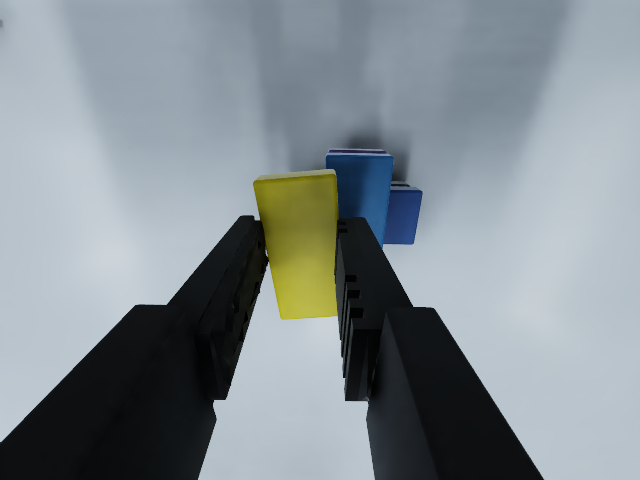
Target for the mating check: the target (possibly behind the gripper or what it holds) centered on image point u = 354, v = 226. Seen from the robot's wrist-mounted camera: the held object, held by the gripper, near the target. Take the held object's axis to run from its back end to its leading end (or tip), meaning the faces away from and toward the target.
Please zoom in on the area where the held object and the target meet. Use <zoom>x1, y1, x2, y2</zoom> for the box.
<zoom>160, 90, 450, 380</zoom>
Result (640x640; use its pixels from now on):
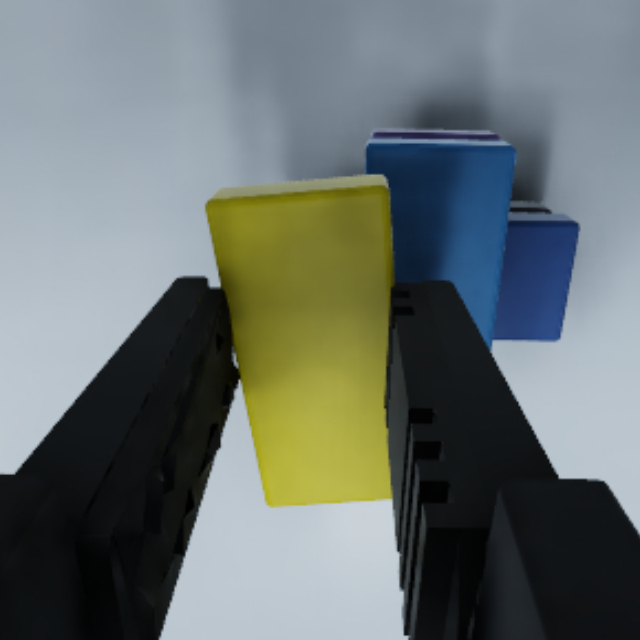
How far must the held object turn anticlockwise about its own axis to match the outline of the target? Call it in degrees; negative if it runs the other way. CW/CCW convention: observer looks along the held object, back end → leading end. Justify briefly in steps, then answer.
Across its leading end, its midline runs from (247, 350) to (396, 339)
Matched to the target, that would run from (246, 343) to (396, 346)
So it's rolled about 6° anticlockwise
=> -6
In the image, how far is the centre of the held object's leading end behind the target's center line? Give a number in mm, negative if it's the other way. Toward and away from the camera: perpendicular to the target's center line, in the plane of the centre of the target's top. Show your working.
Leading end at (321, 344), target at (430, 301)
Gap along the axis ≈ 9.6 mm
Pushed straight on, it lands at (326, 316)
Its miss has a component of 10.3 px away from the viewer
Scale that way ≈ 6.42 px/mm
Offset = 10.3 / 6.42 = 1.6 mm
=> 1.6
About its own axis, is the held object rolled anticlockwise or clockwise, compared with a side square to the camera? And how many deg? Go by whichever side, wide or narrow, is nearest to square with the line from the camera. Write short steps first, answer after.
Across its leading end, its midline runs from (247, 350) to (396, 339)
Square to the camera, that would run from (246, 337) to (395, 352)
So it's rolled about 12° anticlockwise
=> anticlockwise, 12°
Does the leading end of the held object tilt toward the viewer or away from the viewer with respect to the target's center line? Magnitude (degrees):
toward, 3°
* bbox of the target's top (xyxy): [357, 141, 520, 430]
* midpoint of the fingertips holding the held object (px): (315, 340)
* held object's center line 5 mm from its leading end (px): (319, 364)
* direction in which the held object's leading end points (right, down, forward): [0.00, -0.46, 0.89]
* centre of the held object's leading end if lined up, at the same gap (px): (437, 329)
